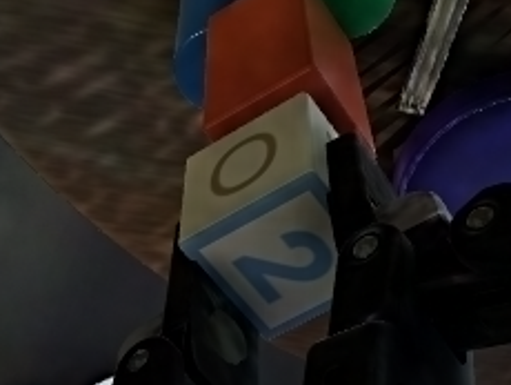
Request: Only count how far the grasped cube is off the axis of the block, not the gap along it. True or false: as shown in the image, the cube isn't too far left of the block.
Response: False
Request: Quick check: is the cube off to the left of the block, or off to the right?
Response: It's off to the left.
